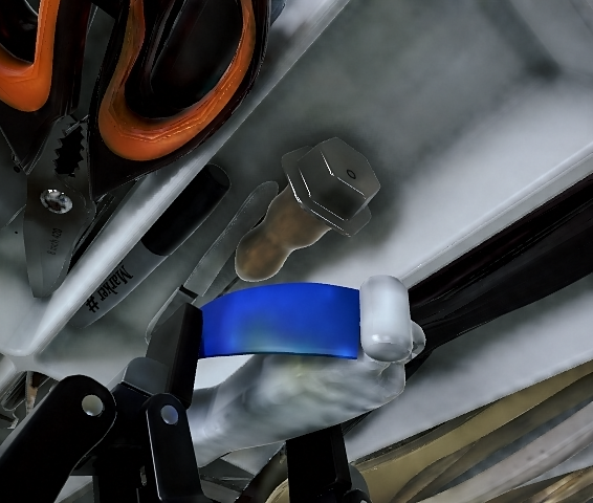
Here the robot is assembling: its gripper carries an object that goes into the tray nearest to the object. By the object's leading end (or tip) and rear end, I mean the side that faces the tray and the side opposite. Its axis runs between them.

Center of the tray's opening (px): [250, 273]
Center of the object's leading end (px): [242, 354]
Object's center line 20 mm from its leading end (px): [231, 404]
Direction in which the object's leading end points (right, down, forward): [0.16, -0.69, 0.71]
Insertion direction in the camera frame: [0.08, -0.62, 0.78]
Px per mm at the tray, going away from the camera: 1.8
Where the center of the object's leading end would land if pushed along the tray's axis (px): [250, 291]
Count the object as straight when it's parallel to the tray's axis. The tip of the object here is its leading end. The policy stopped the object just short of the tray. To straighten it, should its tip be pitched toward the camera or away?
Its tip should be pitched away from the camera.
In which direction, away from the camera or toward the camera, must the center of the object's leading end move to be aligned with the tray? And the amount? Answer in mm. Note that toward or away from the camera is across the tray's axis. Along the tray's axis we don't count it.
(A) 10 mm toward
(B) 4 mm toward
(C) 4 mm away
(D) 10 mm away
A
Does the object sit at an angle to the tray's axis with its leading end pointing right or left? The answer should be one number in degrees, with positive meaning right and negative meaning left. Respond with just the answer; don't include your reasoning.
4
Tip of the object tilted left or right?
Right
